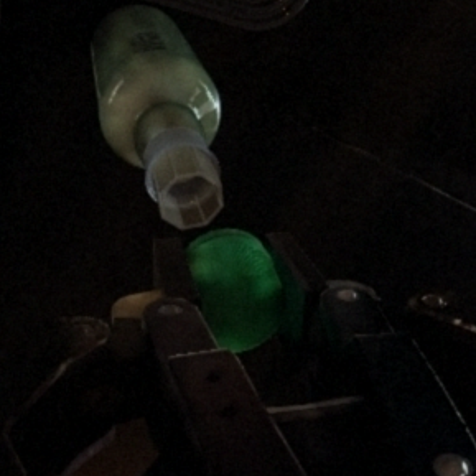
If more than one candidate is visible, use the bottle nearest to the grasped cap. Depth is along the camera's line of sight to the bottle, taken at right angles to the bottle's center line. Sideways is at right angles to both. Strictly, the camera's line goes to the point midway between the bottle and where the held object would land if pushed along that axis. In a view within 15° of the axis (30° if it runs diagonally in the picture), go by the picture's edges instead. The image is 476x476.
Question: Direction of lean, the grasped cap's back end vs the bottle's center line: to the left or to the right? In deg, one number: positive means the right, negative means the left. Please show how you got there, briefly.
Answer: Leading end at (222, 268)
20 mm back along its center line: (237, 313)
If it were straight, that would be at (239, 317)
The difference has a component of 1.0 px to the left
At about 4.1 px/mm, that's 1.0 / 4.1 = 0.2 mm
Its back end leans asin(0.2 / 20) = 1° that way, so its leading end points to the right
Answer: -1

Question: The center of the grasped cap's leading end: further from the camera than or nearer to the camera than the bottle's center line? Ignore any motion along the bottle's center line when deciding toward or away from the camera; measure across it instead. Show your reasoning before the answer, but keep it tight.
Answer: Leading end at (222, 268), bottle at (191, 201)
Gap along the axis ≈ 27.3 mm
Pushed straight on, it lands at (203, 214)
Its miss has a component of 16.3 px further from the camera
Scale that way ≈ 2.75 px/mm
Offset = 16.3 / 2.75 = 5.9 mm
Answer: Further
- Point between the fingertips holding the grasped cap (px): (219, 269)
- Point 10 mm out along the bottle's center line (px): (197, 219)
